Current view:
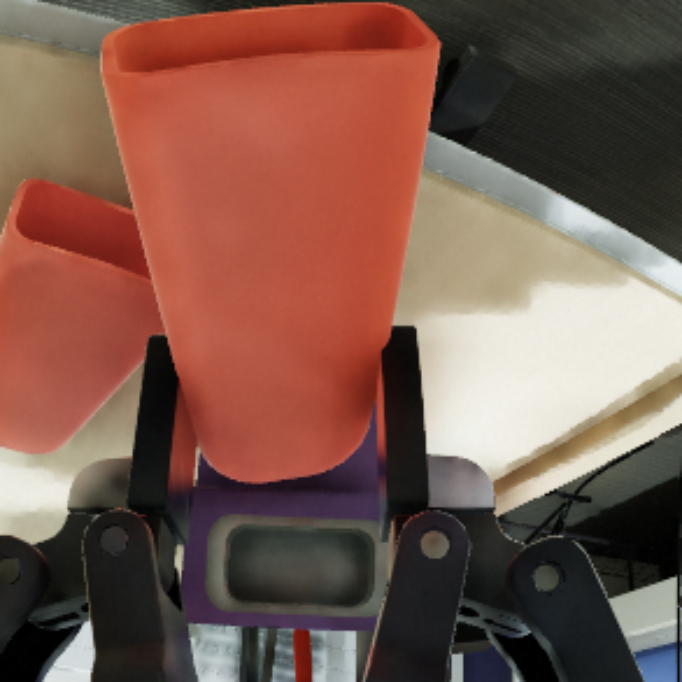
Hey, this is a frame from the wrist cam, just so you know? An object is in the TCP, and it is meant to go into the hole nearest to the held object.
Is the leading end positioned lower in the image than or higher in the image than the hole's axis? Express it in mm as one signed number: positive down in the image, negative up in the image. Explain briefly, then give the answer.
Leading end at [281, 455], hole at [299, 566]
Gap along the axis ≈ 17.7 mm
Pushed straight in, it lands at [281, 468]
Its miss has a component of 97.9 px up in the image
Scale that way ≈ 3.81 px/mm
Offset = 97.9 / 3.81 = 25.7 mm
So: -25.7
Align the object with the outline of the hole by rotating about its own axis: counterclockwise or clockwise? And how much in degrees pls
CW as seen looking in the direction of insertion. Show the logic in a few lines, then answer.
Across its leading end, its midline runs from [241, 461] to [321, 449]
Matched to the hole, that would run from [241, 454] to [322, 456]
So it's rolled about 12° counterclockwise
So: Clockwise, 12°
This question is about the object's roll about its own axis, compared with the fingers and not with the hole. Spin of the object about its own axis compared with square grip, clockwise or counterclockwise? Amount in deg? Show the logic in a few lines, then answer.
Across its leading end, its midline runs from [241, 461] to [321, 449]
Square in the fingers, that would run from [241, 454] to [322, 456]
So it's rolled about 11° counterclockwise
So: Counterclockwise, 11°
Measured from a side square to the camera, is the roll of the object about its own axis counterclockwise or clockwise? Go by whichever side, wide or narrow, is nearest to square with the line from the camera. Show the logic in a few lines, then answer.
Across its leading end, its midline runs from [241, 461] to [321, 449]
Square to the camera, that would run from [241, 456] to [322, 454]
So it's rolled about 8° counterclockwise
So: Counterclockwise
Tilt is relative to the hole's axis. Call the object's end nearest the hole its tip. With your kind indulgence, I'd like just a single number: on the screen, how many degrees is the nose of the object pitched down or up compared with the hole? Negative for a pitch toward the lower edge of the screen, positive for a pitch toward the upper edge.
-22°
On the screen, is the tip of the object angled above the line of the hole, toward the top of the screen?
No
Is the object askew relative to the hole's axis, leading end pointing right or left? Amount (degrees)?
Right, 1°
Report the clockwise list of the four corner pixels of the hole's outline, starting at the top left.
[226, 523], [376, 529], [373, 608], [222, 601]
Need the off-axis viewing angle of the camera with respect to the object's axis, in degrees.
34°
